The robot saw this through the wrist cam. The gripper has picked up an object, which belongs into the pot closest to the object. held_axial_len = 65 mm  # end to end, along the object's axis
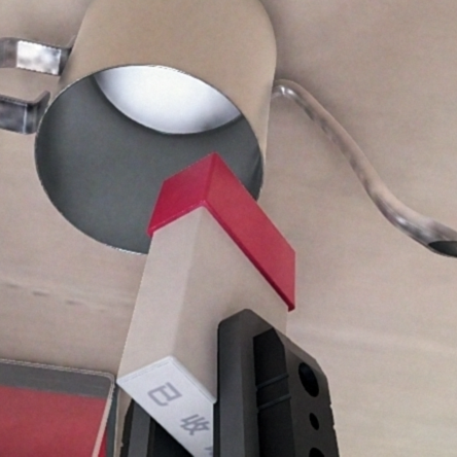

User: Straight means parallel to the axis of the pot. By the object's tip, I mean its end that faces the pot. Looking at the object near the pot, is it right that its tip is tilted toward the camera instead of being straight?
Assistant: No

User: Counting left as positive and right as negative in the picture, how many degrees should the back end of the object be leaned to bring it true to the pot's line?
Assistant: -3°

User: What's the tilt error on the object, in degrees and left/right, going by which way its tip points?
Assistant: 3° right

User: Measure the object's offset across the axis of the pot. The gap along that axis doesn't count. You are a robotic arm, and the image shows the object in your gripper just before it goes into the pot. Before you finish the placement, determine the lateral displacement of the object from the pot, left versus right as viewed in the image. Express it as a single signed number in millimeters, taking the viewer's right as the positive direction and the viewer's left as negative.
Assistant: +24 mm

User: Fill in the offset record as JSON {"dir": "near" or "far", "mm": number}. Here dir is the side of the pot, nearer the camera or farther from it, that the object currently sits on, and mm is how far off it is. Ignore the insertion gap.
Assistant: {"dir": "far", "mm": 6}

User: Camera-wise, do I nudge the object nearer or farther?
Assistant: nearer

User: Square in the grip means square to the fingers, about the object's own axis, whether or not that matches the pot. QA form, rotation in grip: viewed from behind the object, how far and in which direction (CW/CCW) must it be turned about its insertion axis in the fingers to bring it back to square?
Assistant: 3° CCW

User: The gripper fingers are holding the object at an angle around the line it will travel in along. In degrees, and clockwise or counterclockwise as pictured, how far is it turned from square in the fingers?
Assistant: 3 degrees, clockwise

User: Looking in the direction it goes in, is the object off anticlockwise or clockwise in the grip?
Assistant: clockwise
